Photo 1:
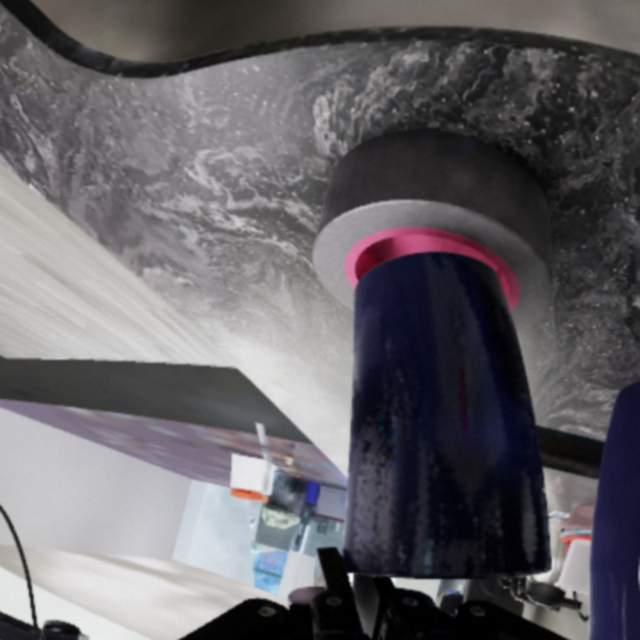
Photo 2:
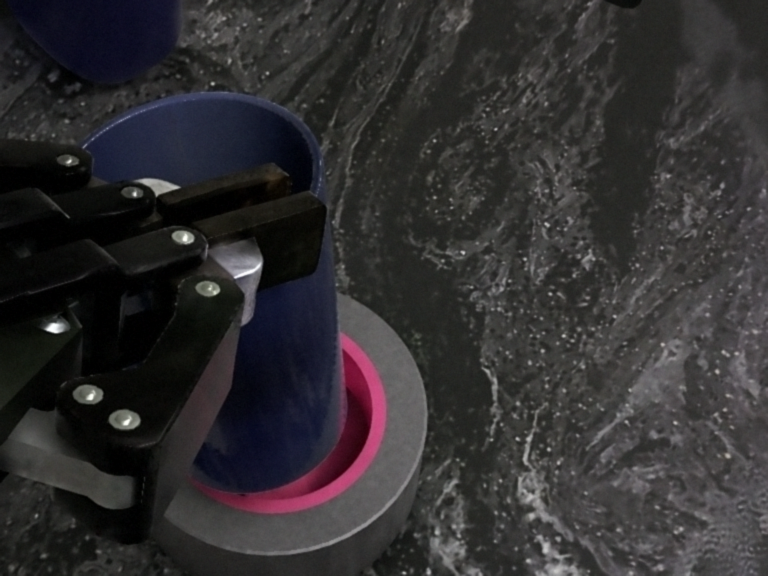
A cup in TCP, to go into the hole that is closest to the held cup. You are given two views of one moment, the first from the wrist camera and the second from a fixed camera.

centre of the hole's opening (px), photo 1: [431, 283]
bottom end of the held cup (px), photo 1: [428, 289]
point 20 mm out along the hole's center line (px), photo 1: [426, 323]
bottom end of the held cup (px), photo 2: [257, 419]
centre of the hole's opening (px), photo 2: [274, 409]
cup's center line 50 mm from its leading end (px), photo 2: [226, 320]
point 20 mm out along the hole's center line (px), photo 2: [273, 380]
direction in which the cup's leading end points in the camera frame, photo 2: [0.12, 0.67, 0.73]
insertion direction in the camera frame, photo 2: [-0.05, 0.53, 0.84]
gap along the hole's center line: 9.9 mm
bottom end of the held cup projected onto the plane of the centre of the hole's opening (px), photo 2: [258, 433]
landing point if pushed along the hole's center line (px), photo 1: [430, 270]

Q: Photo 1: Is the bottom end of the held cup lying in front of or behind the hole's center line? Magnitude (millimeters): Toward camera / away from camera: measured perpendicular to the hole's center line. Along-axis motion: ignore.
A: in front, 10.4 mm

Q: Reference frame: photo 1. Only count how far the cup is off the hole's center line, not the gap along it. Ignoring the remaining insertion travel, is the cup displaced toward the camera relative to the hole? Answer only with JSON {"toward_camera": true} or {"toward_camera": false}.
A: {"toward_camera": true}

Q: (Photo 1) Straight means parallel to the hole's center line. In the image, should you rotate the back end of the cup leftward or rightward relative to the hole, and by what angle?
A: Leftward, 14°

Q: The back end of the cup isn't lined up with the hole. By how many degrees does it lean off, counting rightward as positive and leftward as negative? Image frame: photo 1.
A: +14°
